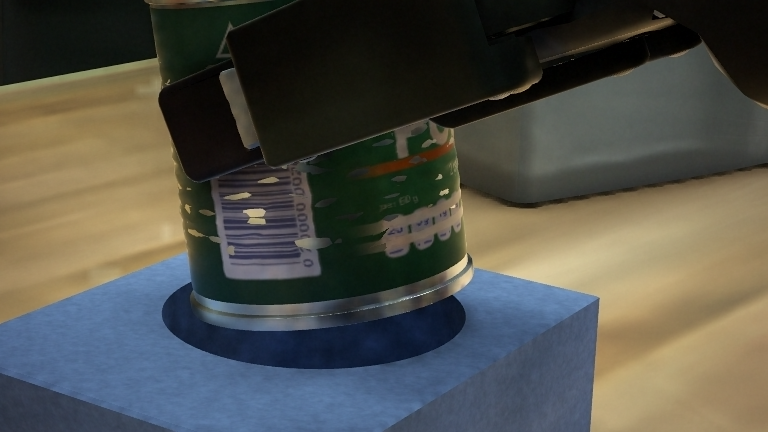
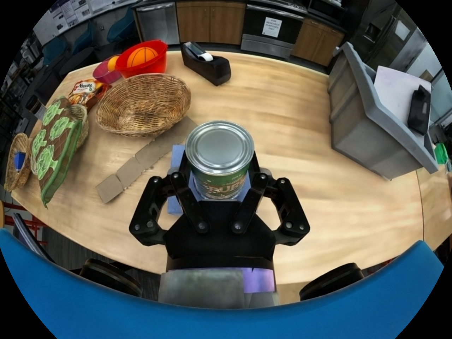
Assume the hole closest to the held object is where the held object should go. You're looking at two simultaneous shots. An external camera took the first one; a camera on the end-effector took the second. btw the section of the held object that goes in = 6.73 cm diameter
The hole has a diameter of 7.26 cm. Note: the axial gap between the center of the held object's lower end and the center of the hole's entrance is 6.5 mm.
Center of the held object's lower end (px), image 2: x=219, y=179
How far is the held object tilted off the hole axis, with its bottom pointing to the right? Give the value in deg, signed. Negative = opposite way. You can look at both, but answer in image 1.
8
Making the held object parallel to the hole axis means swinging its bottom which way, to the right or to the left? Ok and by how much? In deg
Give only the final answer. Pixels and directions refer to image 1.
Left, 8 deg
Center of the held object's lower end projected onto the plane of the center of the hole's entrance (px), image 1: x=332, y=314
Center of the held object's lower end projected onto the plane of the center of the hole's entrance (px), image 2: x=219, y=181
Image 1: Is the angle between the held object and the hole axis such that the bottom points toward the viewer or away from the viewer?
Toward
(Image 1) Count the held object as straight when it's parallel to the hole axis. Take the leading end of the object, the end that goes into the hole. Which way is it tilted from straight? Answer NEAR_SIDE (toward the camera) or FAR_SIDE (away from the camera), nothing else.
NEAR_SIDE
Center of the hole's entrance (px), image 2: x=218, y=177
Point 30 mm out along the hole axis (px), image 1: x=316, y=190
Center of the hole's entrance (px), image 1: x=314, y=310
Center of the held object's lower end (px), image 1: x=332, y=288
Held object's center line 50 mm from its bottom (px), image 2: x=219, y=158
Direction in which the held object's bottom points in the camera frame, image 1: [0.12, 0.97, 0.21]
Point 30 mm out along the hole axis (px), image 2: x=219, y=170
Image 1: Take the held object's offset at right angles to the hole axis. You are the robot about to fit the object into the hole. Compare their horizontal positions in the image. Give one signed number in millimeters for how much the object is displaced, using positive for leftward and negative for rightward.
-4 mm
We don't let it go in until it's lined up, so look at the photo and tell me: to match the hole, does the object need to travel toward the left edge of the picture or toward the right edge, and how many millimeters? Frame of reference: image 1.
Toward the left edge, 4 mm
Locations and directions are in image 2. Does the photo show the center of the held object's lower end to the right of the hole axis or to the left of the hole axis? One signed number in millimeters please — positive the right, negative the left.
1
